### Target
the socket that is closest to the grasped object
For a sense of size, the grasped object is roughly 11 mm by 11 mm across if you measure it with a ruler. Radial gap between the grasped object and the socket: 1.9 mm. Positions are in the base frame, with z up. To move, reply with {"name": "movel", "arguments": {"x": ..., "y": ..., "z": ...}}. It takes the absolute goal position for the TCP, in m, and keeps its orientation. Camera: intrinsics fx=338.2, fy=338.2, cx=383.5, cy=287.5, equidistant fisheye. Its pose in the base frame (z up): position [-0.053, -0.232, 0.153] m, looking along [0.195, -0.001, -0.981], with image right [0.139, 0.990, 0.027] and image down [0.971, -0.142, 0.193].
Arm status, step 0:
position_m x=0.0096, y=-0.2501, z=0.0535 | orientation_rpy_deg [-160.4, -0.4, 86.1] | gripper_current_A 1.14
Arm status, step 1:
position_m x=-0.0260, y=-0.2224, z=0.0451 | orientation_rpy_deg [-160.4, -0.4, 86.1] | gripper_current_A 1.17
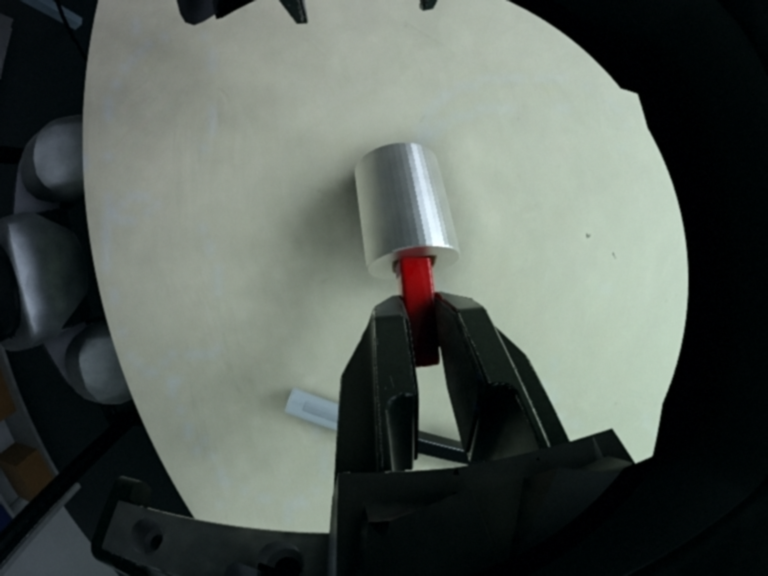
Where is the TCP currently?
x=-0.0260, y=-0.2224, z=0.0451
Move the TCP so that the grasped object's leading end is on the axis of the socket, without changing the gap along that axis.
{"name": "movel", "arguments": {"x": -0.0238, "y": -0.2215, "z": 0.0407}}
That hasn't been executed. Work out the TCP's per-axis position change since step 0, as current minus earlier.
x=-0.0356, y=0.0277, z=-0.0084
